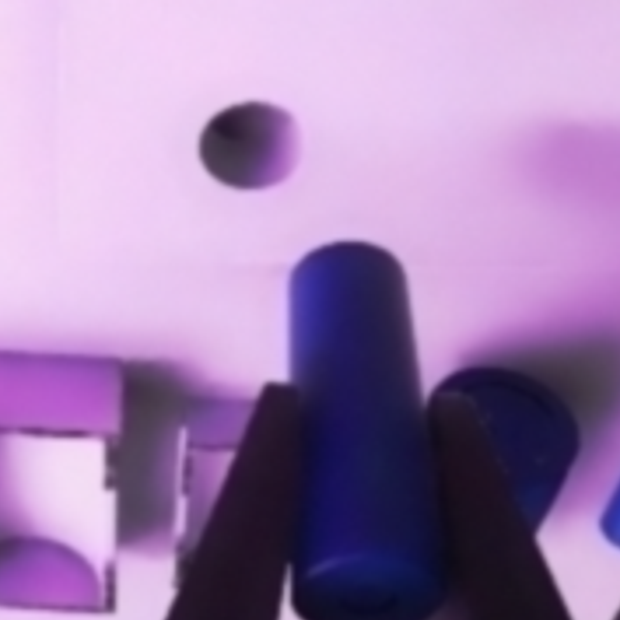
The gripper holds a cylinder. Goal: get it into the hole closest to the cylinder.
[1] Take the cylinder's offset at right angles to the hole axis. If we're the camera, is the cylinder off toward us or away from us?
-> toward us
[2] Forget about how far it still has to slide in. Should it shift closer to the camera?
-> No
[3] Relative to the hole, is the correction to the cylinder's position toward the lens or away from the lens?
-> Away from the lens
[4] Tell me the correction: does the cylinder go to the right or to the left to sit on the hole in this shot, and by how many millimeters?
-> To the left, 10.6 millimeters
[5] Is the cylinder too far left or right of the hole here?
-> right
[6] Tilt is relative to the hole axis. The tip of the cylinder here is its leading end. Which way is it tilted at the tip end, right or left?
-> right
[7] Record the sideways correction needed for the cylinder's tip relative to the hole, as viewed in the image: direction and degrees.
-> Left, 4°
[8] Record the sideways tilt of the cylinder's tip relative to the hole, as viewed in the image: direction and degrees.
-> Right, 4°
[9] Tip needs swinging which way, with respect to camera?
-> Toward the camera.
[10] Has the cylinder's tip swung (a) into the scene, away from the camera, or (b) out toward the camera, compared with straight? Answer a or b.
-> a
